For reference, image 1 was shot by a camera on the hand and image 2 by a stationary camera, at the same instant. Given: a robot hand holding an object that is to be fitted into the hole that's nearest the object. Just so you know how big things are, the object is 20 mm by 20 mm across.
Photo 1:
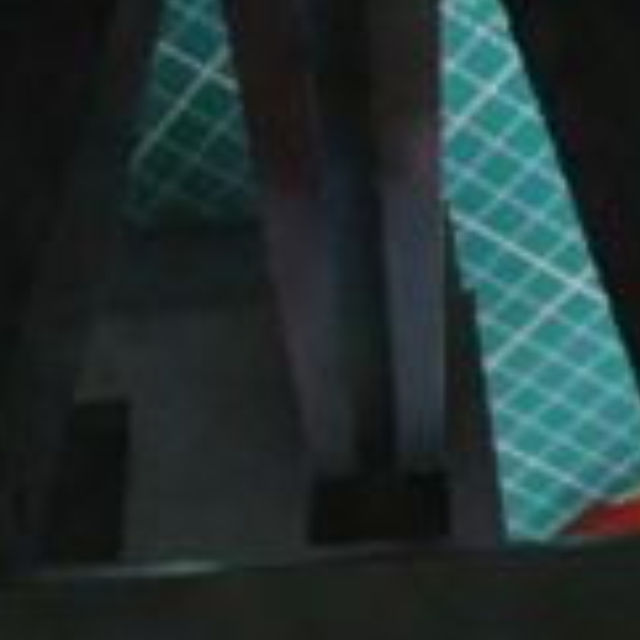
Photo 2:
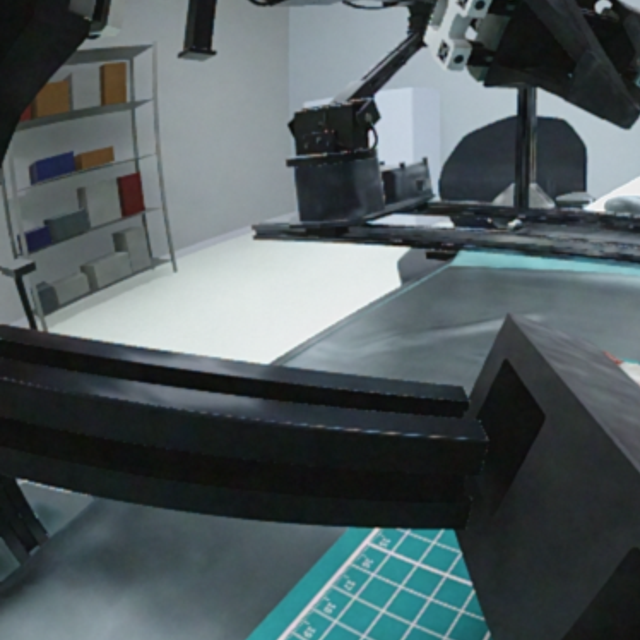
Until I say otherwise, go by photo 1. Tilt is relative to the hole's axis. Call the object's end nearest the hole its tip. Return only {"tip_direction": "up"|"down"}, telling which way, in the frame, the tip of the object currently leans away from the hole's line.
{"tip_direction": "down"}
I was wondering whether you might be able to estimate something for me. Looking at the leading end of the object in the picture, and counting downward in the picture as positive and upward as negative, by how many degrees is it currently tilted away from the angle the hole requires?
+10°
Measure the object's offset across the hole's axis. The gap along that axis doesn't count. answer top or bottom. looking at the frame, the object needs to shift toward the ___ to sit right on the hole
bottom
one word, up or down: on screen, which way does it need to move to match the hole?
down
